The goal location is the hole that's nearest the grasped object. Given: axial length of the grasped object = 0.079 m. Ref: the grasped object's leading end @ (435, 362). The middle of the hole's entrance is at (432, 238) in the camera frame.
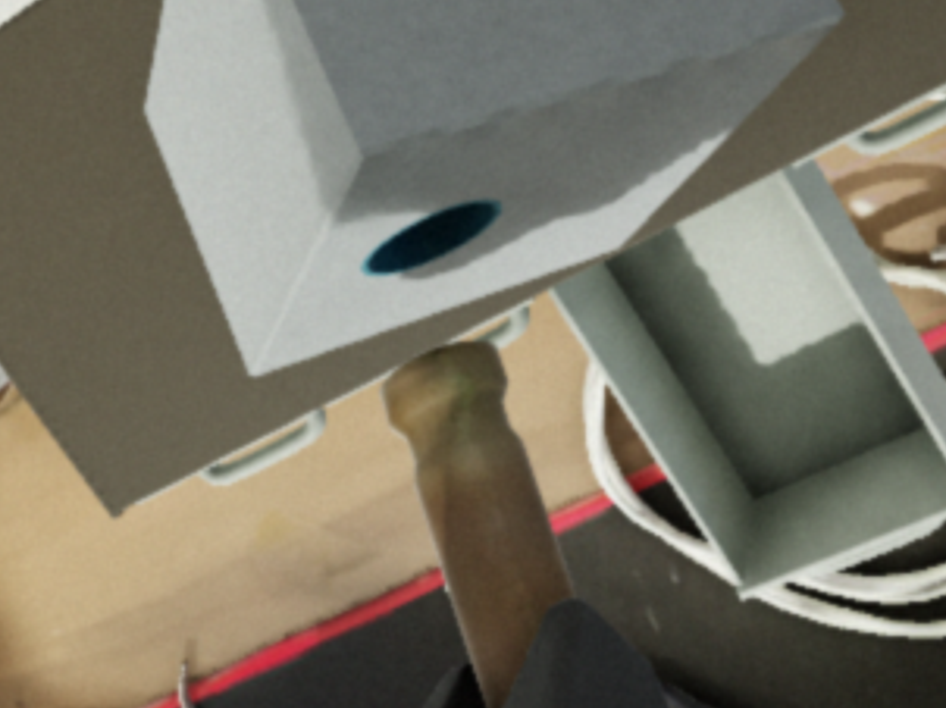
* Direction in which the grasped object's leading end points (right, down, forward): [-0.37, -0.83, 0.41]
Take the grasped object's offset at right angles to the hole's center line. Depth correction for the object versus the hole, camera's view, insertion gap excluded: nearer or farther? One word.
nearer
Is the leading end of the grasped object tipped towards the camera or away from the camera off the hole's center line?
Away
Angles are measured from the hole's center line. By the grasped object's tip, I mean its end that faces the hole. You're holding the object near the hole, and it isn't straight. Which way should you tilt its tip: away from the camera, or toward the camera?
toward
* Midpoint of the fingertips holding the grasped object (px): (549, 668)
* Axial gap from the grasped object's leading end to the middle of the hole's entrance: 10.9 mm
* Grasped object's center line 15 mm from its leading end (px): (482, 486)
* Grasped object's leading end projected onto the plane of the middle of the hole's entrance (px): (397, 275)
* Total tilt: 9°
